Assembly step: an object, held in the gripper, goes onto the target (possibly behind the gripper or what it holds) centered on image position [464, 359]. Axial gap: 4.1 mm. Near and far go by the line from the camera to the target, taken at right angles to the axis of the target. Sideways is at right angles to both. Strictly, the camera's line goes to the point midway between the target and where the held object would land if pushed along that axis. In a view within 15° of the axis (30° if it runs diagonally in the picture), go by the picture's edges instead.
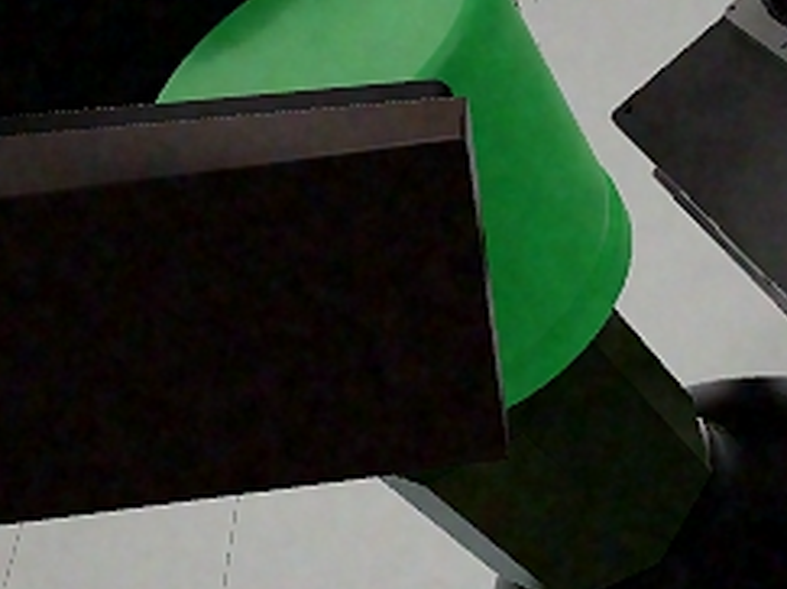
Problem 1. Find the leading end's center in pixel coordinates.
(462, 294)
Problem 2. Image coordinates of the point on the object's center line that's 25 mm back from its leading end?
(305, 52)
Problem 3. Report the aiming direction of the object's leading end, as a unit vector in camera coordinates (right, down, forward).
[0.42, 0.57, 0.70]
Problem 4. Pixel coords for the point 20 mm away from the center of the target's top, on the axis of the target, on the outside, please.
(308, 206)
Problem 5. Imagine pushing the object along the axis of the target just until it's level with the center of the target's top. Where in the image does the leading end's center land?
(490, 323)
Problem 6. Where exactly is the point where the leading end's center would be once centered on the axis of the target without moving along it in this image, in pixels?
(435, 331)
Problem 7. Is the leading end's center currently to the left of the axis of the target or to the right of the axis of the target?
right
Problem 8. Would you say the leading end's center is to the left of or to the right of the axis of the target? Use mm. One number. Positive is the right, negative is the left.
3.7
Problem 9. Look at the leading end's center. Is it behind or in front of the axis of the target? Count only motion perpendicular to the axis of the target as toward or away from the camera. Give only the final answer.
behind
